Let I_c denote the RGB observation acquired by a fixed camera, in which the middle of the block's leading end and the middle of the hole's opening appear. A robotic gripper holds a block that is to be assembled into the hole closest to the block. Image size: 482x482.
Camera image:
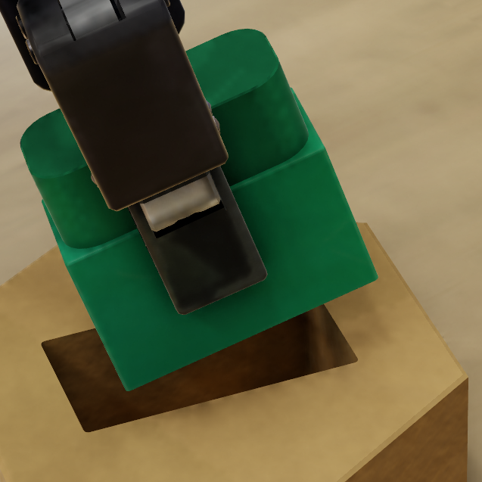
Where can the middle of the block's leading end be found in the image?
(237, 301)
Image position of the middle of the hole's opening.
(198, 351)
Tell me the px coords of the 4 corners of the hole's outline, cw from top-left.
(39, 342), (305, 274), (359, 361), (85, 433)
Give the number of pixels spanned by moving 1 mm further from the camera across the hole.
2.7
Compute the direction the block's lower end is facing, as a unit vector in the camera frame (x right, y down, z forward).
[0.36, 0.75, 0.56]
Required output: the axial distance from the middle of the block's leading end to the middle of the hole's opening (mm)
14
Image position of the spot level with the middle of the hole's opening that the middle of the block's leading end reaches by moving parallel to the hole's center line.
(239, 347)
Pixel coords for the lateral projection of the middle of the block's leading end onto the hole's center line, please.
(195, 306)
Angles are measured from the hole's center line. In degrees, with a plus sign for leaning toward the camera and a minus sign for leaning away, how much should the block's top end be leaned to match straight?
+4°
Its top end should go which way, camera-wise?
Toward the camera.
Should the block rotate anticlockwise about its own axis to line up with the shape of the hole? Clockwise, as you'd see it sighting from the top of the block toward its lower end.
Yes
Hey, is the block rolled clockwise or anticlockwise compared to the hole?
Clockwise
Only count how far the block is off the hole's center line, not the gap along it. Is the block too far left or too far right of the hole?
right
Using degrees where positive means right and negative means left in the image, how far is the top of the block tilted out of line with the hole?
-18°
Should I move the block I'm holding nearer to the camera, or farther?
I should move it nearer.
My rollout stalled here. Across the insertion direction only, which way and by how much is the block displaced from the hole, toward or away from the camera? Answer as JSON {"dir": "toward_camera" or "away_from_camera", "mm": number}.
{"dir": "away_from_camera", "mm": 1}
